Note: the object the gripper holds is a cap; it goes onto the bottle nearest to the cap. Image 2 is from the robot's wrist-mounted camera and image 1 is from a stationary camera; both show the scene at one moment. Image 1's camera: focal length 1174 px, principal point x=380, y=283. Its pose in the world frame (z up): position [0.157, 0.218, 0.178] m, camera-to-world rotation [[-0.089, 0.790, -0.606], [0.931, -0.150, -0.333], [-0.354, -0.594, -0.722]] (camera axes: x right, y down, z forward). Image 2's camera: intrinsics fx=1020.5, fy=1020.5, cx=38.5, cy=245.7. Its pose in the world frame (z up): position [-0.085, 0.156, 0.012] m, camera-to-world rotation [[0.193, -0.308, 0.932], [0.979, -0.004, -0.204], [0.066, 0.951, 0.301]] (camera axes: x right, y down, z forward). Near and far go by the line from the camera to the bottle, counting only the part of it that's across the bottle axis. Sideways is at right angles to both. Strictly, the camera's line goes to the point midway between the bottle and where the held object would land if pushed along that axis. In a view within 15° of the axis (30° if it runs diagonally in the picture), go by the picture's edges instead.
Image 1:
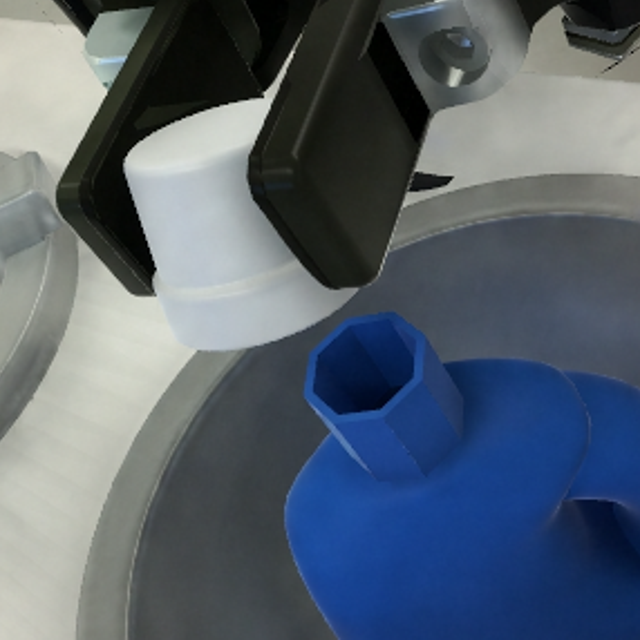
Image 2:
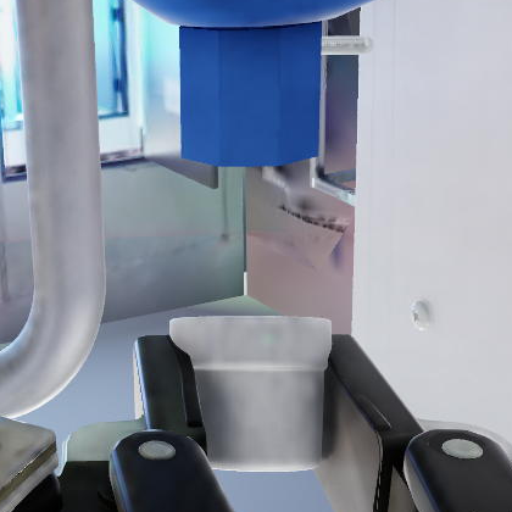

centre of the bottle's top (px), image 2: x=249, y=151
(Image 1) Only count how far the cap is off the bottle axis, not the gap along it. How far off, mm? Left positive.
5 mm
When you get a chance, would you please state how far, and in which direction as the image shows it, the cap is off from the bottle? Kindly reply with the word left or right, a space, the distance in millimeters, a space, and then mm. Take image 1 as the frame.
left 5 mm
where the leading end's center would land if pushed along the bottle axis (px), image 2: x=248, y=137
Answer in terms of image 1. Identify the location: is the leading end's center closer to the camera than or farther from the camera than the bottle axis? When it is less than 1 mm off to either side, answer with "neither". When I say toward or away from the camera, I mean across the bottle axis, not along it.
closer
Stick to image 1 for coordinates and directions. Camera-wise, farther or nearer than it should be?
Nearer
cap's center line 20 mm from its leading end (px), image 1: x=216, y=153
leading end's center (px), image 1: x=269, y=298
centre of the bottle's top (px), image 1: x=364, y=365
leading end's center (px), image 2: x=249, y=319
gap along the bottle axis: 30 mm
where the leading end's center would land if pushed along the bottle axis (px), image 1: x=356, y=419
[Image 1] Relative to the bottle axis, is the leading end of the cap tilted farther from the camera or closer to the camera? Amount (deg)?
closer, 21°
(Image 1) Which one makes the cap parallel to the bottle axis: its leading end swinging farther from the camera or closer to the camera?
farther
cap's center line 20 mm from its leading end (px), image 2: x=250, y=446
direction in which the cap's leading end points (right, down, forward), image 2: [0.01, -0.99, 0.12]
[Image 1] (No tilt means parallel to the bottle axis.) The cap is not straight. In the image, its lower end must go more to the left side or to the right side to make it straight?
right
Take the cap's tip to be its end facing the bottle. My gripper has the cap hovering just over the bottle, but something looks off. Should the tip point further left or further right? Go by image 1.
Further right.
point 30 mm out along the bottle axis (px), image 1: x=279, y=240
